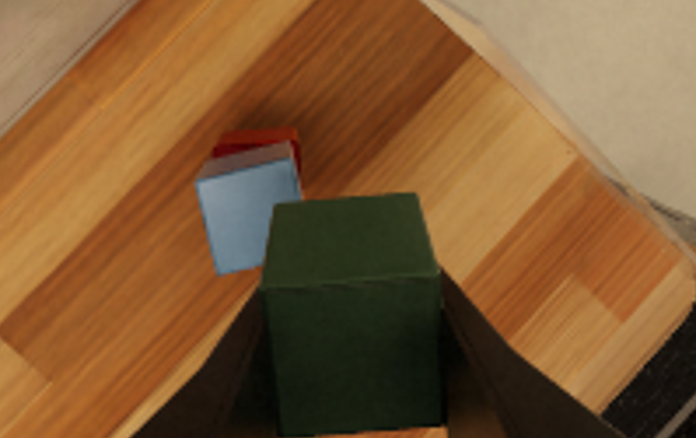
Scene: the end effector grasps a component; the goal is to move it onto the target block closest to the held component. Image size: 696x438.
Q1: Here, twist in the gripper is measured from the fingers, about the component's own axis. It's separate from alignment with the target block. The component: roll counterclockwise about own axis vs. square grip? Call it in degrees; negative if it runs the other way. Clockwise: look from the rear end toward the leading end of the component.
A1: 1

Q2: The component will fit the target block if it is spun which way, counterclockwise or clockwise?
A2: counterclockwise

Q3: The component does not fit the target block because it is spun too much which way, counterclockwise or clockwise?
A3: clockwise

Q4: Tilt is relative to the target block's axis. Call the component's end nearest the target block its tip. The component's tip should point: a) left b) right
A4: a

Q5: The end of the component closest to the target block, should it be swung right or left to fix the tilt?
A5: It should be swung left.

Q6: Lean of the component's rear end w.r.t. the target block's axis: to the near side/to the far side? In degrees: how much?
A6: 12° to the far side

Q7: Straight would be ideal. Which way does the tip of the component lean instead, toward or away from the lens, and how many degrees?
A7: Toward the lens, 12°

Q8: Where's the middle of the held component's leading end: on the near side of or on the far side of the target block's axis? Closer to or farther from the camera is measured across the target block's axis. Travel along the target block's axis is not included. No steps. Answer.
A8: Near side
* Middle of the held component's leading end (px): [350, 259]
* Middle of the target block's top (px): [253, 217]
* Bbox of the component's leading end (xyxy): [272, 188, 425, 327]
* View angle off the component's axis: 32°
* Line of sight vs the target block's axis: 16°
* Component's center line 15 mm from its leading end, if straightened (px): [359, 289]
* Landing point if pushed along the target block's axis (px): [328, 187]
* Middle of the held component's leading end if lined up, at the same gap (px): [241, 304]
